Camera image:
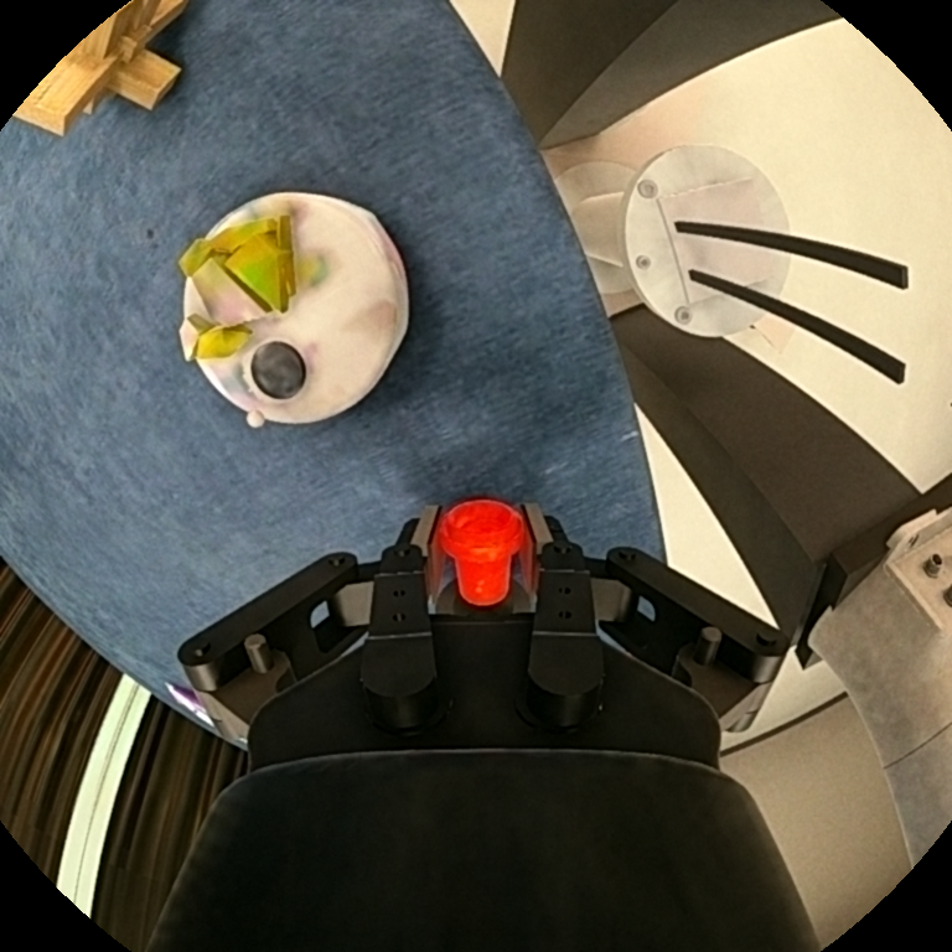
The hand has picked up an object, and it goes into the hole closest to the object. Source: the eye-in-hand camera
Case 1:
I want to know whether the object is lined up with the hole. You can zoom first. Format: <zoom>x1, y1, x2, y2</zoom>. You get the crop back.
<zoom>410, 480, 610, 680</zoom>
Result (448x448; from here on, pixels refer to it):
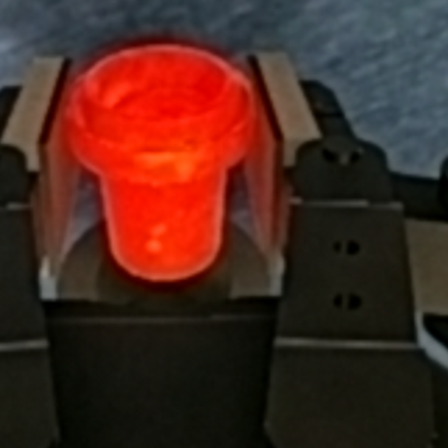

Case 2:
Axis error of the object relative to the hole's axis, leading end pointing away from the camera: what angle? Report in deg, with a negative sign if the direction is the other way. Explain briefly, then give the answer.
If it were straight, the object would be seen about 38° from end-on
It's seen about 50° from end-on
Its rear end leans 50 - 38 = 12° away from the camera, so its leading end points towards the camera
Answer: -12

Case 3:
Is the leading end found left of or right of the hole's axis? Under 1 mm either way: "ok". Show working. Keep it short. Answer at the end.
Leading end at [165, 249], hole at [163, 281]
Gap along the axis ≈ 9.4 mm
Pushed straight in, it lands at [166, 279]
Its miss has a component of 3.0 px right
Scale that way ≈ 5.33 px/mm
Offset = 3.0 / 5.33 = 0.6 mm
Answer: ok

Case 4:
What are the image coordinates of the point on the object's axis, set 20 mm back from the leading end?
[162, 159]

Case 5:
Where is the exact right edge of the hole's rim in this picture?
[232, 278]

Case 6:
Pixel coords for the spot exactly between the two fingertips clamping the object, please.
[161, 122]

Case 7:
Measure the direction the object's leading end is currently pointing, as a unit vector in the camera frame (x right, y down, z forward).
[0.04, 0.91, 0.41]

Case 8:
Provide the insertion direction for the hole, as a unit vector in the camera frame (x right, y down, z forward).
[0.03, 0.82, 0.58]
